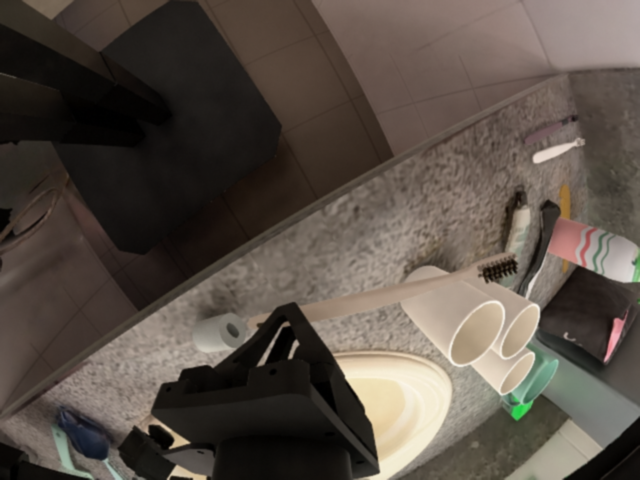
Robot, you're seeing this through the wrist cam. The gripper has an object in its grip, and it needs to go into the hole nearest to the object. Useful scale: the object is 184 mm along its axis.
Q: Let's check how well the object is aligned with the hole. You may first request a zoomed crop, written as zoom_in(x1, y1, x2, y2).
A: zoom_in(180, 270, 280, 370)
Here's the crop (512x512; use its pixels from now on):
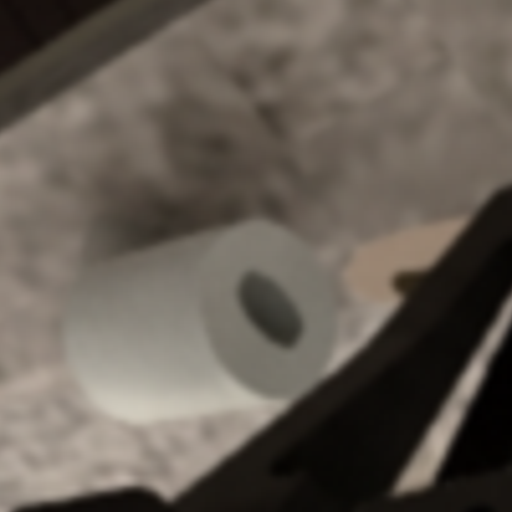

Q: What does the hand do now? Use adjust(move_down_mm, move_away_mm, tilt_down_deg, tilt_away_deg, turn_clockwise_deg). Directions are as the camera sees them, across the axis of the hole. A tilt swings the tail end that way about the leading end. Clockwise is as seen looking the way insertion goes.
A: adjust(1.6, 0.4, -4, -10, 0)
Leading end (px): x=353, y=278
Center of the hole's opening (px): x=271, y=309
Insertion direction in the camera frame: [-0.84, 0.35, 0.42]
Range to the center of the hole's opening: 21.9 cm
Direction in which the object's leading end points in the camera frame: [-0.92, 0.28, 0.28]
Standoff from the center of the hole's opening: 19 mm
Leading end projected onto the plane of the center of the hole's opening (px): x=266, y=300
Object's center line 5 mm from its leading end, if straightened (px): x=378, y=272
